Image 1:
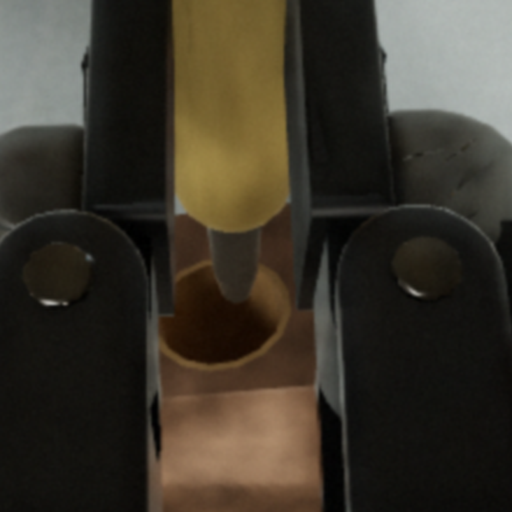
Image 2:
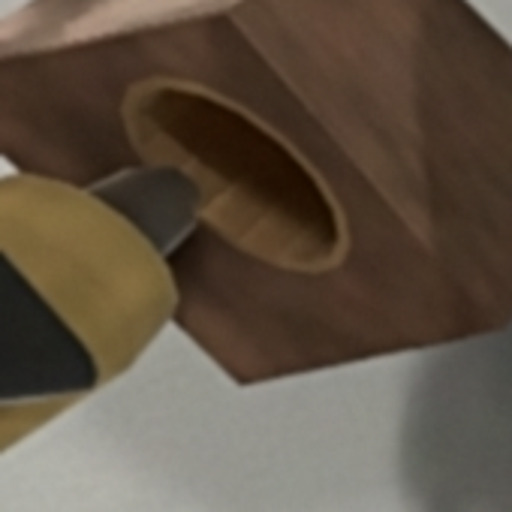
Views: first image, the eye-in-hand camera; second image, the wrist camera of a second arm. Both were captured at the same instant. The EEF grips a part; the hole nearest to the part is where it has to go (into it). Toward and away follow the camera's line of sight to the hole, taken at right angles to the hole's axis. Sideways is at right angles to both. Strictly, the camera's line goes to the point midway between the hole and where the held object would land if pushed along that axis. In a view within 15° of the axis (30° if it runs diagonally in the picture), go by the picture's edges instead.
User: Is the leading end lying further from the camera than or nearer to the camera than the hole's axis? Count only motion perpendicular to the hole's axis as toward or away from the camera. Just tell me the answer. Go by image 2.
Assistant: further
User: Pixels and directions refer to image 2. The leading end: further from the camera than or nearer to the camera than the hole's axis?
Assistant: further
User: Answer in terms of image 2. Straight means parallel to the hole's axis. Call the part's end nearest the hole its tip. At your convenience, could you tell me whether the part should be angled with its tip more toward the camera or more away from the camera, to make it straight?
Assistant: Away
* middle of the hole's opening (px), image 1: (219, 311)
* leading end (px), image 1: (236, 293)
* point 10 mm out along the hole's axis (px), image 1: (206, 263)
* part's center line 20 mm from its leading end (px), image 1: (233, 185)
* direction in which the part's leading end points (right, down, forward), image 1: [0.03, 0.70, 0.71]
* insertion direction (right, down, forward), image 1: [0.17, 0.70, 0.69]
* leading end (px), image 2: (182, 183)
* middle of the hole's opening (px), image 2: (240, 179)
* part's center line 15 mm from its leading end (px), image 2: (114, 231)
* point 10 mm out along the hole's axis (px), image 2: (208, 208)
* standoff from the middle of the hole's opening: 5 mm
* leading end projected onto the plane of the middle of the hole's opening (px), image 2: (200, 167)
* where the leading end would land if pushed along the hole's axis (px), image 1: (243, 319)
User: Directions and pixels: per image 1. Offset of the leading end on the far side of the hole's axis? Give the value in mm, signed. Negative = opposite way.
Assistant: -2
